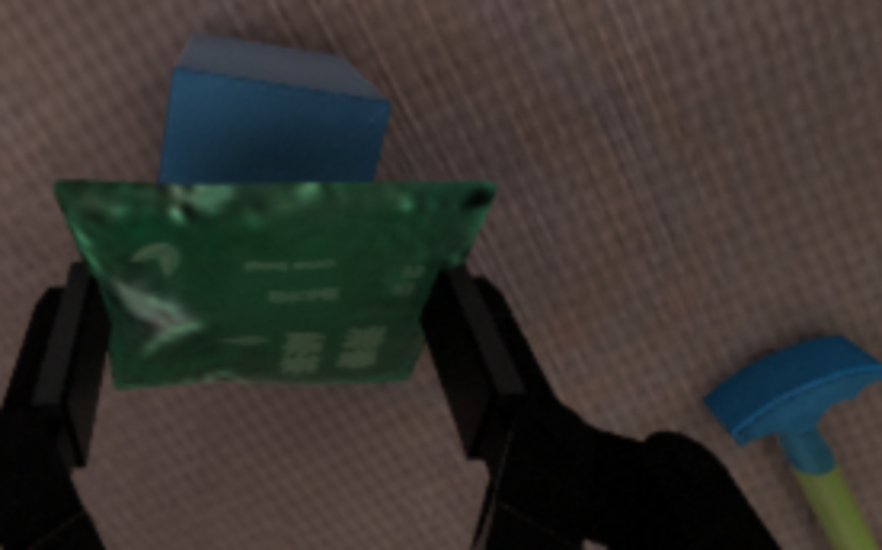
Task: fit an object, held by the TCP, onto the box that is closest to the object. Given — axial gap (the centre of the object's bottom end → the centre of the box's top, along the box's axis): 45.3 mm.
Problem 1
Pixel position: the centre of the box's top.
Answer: (260, 204)

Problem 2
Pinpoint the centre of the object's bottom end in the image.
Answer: (269, 295)

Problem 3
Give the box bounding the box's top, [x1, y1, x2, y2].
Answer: [141, 67, 393, 325]

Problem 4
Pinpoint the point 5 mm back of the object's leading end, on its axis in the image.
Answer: (270, 314)

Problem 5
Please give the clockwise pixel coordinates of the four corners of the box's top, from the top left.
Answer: (171, 67), (393, 102), (339, 325), (141, 297)

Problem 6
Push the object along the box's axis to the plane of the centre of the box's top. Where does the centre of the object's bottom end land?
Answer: (261, 216)

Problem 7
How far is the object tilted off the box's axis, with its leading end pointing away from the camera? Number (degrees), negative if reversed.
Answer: -28

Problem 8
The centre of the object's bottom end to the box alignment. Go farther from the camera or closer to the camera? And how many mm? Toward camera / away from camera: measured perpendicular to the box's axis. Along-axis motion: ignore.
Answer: Closer, 4.0 mm

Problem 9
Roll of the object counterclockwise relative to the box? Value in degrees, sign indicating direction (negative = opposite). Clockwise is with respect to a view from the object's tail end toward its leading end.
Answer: 8

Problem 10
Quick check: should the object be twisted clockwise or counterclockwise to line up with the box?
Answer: clockwise

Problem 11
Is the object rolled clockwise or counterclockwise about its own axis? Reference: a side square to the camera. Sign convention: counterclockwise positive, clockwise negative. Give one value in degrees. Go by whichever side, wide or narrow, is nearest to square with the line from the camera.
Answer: -6
